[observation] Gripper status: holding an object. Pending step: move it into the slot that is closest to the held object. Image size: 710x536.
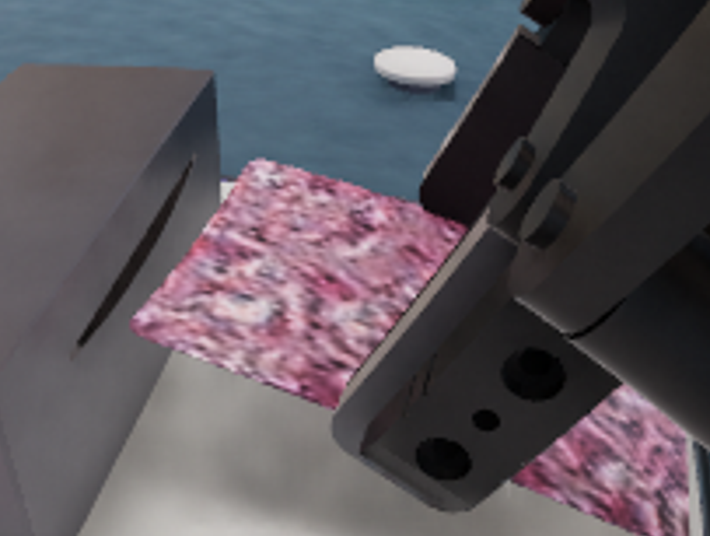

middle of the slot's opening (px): (145, 247)
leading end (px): (196, 236)
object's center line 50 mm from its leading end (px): (493, 337)
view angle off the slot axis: 71°
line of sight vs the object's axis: 75°
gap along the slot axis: 9.9 mm
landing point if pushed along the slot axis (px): (139, 229)
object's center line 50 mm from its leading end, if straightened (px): (506, 284)

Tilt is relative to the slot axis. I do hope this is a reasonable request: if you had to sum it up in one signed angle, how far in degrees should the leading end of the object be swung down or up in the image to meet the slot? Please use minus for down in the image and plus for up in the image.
-10°

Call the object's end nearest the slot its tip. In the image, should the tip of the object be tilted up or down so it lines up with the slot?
down

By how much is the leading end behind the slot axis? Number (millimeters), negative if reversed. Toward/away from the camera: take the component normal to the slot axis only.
-4.0

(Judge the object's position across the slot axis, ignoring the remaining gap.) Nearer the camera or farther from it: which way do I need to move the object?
Farther from it.

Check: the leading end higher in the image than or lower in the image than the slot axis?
higher

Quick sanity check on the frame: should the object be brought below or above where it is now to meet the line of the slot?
Below
